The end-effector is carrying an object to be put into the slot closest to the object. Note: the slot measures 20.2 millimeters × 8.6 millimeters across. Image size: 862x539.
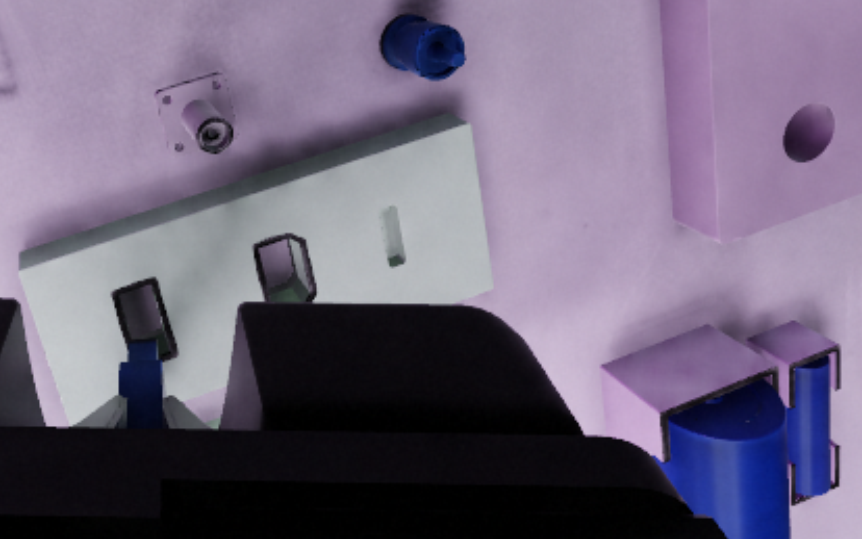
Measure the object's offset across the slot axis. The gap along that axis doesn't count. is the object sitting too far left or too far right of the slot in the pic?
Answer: too far left

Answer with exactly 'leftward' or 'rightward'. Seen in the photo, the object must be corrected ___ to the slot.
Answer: rightward

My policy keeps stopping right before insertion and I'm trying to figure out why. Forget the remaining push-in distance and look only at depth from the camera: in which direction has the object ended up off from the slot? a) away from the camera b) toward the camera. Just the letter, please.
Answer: a

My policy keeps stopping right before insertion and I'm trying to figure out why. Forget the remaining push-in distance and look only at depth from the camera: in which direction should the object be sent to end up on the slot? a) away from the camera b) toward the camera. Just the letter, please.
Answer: b

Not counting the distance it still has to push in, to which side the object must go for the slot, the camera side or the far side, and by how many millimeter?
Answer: To the camera side, 8.5 mm.

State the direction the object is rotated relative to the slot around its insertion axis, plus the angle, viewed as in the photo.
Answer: clockwise, 8°

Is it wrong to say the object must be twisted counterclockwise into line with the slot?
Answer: No

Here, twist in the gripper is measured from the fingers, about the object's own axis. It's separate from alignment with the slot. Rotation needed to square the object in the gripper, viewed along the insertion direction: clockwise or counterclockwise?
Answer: Clockwise

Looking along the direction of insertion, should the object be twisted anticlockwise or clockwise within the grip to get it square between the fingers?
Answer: clockwise

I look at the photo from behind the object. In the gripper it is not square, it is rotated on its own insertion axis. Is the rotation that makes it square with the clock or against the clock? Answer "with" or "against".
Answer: with

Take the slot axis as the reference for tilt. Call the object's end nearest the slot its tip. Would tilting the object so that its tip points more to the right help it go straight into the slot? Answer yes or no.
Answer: no

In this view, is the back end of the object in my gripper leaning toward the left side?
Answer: Yes
